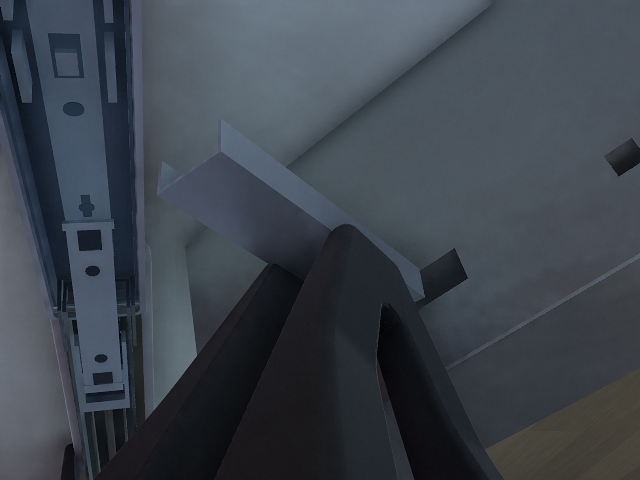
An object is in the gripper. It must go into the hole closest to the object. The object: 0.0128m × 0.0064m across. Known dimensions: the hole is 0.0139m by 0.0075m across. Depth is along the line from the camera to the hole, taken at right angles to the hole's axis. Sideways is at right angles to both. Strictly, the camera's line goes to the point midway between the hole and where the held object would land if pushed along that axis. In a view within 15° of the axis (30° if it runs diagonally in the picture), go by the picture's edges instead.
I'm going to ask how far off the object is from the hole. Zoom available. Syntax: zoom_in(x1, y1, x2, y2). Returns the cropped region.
zoom_in(150, 50, 510, 410)
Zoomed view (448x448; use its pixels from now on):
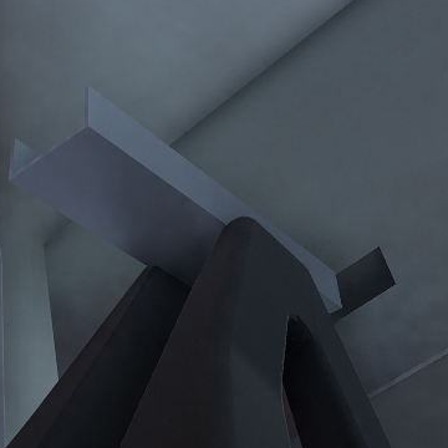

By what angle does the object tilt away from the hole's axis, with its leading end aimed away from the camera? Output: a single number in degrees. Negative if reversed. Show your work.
If it were straight, the object would be seen about 42° from end-on
It's seen about 43° from end-on
Its rear end leans 43 - 42 = 1° further from the camera, so its leading end points nearer to the camera
=> -1

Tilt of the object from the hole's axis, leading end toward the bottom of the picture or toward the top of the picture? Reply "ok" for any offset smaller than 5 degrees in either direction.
ok

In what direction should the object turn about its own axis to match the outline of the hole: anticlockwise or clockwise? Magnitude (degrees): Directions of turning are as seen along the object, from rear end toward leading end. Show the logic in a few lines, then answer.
Across its leading end, its midline runs from (268, 323) to (338, 289)
Matched to the hole, that would run from (269, 328) to (337, 284)
So it's rolled about 8° clockwise
=> 8 degrees anticlockwise

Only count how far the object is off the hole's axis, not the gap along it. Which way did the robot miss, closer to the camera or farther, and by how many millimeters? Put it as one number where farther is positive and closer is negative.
+1.9 mm

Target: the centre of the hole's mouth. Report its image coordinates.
(349, 289)

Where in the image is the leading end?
(302, 307)

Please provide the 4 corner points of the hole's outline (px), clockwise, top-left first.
(306, 294), (379, 246), (395, 284), (319, 332)

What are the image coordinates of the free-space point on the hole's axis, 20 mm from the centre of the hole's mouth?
(272, 233)

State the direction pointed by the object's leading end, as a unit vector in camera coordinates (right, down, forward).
[0.63, 0.44, 0.64]

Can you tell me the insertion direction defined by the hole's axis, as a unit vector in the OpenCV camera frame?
[0.63, 0.42, 0.66]

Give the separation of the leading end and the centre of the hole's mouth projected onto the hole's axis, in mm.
4.3

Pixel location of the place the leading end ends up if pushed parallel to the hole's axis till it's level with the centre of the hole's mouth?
(318, 317)

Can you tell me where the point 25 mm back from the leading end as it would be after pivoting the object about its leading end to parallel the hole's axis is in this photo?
(195, 237)

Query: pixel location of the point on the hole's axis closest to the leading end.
(334, 278)

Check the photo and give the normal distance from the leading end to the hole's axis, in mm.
6.5
